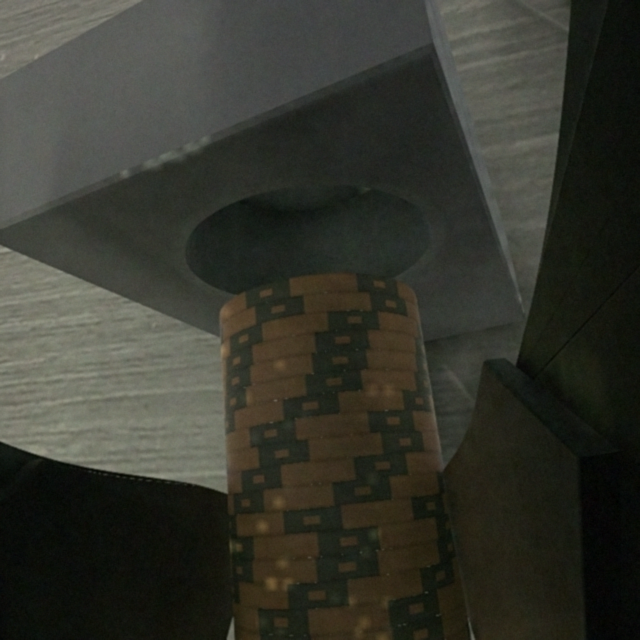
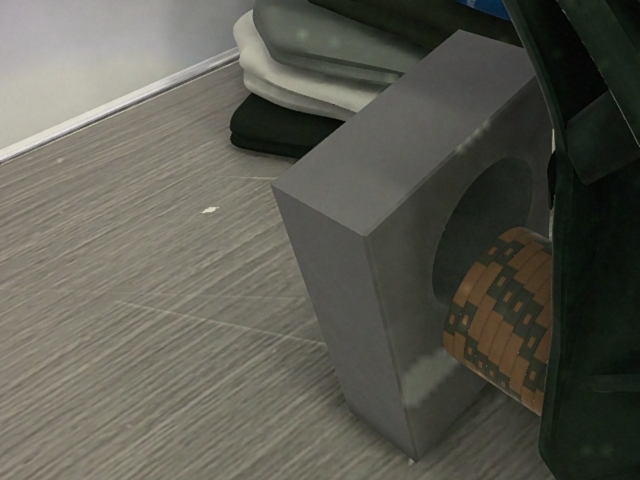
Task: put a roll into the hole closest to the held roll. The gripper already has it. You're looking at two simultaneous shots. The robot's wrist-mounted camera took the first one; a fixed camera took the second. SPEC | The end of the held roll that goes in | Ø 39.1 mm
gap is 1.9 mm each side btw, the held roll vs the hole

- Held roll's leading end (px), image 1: (318, 310)
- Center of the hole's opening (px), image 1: (309, 254)
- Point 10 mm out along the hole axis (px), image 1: (314, 307)
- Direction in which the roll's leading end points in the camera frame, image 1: [-0.10, -0.95, 0.30]
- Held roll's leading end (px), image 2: (489, 292)
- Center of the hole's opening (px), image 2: (485, 234)
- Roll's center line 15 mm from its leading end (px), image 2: (538, 321)
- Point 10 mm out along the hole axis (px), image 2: (518, 251)
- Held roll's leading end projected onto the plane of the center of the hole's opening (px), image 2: (474, 284)
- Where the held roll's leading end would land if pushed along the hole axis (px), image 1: (316, 289)
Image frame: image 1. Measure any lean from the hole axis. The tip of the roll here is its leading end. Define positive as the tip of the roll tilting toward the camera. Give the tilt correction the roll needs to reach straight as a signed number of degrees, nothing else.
-2
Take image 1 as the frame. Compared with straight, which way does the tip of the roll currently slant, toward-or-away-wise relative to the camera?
Toward the camera
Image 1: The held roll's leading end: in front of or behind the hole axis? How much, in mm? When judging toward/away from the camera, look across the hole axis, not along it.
Behind, 16 mm
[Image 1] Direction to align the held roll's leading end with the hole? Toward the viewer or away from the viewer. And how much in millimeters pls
Toward, 16 mm
